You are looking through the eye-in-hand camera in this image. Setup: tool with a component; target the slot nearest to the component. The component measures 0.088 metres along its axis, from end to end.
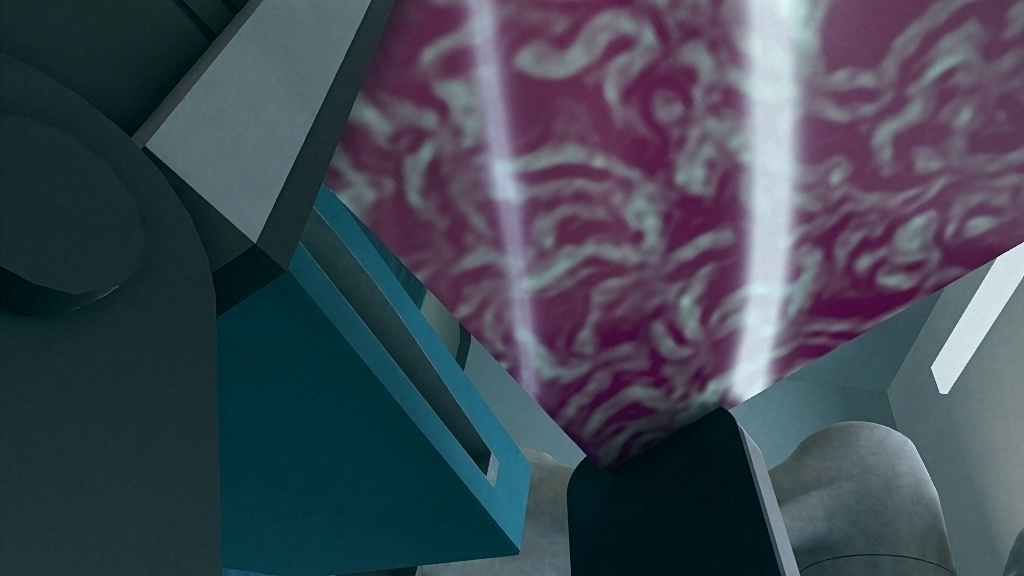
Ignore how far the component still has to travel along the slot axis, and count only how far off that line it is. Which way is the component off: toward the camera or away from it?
Toward the camera, 7.3 mm.
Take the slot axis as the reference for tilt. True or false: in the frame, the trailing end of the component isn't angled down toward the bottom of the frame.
True
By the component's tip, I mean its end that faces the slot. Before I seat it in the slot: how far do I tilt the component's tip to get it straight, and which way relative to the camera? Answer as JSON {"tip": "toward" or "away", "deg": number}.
{"tip": "away", "deg": 8}
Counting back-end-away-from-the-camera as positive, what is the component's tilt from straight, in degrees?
8 degrees
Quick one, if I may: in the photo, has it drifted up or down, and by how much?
Down, 4.5 mm
